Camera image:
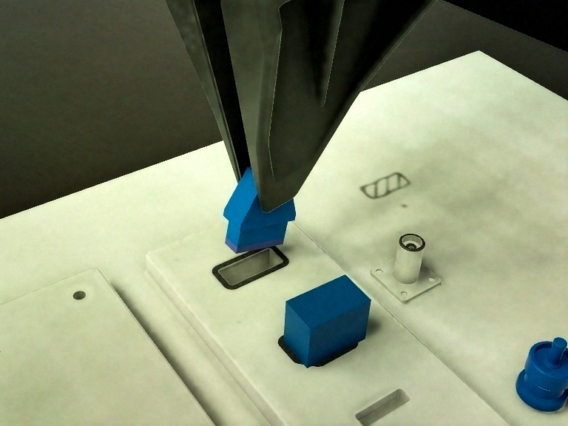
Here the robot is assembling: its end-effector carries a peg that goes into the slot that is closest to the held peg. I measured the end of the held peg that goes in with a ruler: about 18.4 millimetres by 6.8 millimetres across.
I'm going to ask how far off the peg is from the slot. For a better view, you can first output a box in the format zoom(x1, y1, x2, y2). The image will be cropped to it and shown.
zoom(180, 190, 290, 300)
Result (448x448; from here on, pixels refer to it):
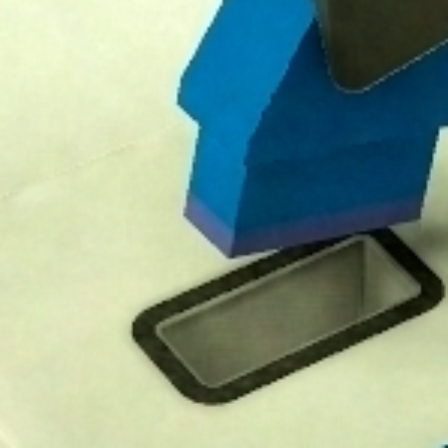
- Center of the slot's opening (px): [289, 308]
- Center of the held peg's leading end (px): [303, 217]
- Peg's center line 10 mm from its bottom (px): [324, 107]
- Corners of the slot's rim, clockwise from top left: [158, 327], [364, 236], [418, 290], [210, 385]
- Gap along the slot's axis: 6.4 mm
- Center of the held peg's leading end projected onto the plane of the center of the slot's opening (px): [301, 277]
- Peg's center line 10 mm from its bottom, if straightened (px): [305, 120]
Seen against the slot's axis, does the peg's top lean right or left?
Right
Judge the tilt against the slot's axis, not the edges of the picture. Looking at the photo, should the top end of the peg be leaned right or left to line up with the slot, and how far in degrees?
Left, 8°
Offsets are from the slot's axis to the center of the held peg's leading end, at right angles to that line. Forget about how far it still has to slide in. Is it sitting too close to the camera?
No
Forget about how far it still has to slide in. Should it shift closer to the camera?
Yes
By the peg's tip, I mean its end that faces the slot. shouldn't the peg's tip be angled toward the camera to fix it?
no
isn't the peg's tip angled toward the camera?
yes
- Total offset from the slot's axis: 3.7 mm
